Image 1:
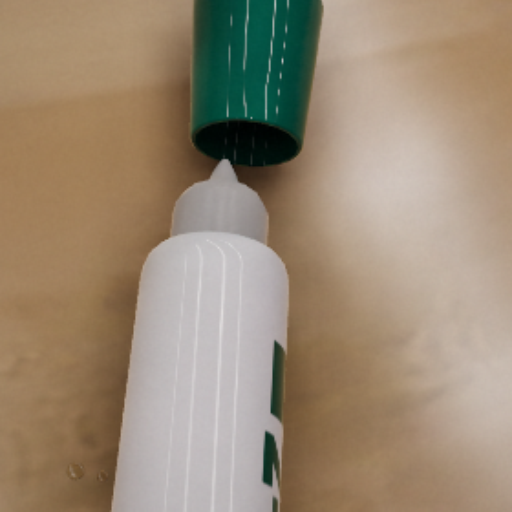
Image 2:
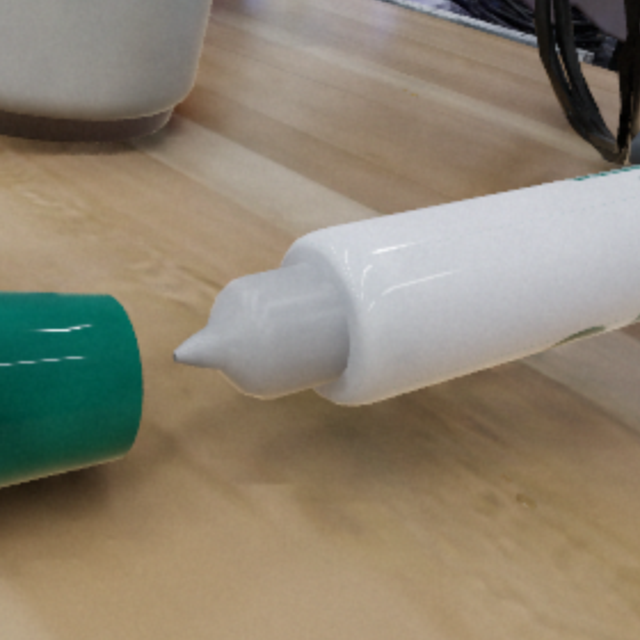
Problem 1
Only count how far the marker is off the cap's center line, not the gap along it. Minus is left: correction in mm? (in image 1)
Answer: 3 mm
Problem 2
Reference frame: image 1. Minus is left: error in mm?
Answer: -3 mm
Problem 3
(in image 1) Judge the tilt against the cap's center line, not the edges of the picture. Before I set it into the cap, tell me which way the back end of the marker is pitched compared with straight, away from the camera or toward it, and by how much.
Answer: Toward the camera by 10°
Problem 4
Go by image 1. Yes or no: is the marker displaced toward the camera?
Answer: Yes
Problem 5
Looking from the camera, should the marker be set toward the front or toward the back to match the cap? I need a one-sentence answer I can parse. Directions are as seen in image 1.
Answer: It should be set toward the back.
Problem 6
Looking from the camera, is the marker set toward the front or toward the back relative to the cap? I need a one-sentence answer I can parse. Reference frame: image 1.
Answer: It is set toward the front.
